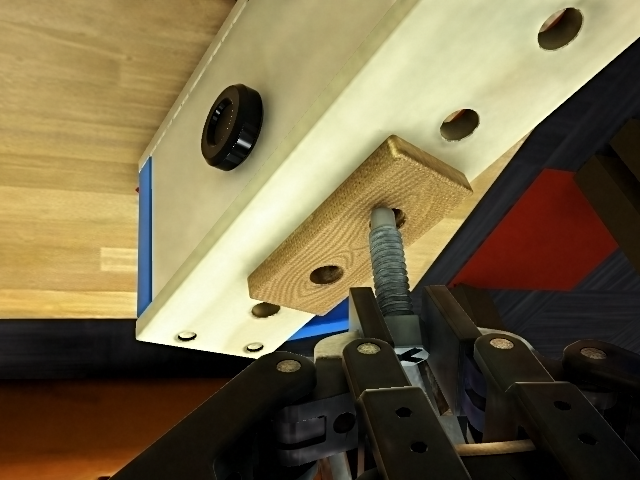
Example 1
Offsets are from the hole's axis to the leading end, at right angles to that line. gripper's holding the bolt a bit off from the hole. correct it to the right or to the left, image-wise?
to the right
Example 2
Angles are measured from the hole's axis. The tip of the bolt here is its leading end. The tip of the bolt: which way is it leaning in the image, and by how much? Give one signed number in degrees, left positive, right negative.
-9.6°
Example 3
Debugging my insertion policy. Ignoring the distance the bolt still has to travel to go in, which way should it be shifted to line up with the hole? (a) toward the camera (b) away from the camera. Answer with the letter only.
b
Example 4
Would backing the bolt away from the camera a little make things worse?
No
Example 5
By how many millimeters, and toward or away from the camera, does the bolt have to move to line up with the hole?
9 mm away from the camera.
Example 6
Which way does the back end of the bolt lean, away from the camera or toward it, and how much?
Away from the camera, 3.7 degrees.
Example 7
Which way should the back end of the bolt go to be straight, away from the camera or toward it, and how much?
Toward the camera, 3.7 degrees.
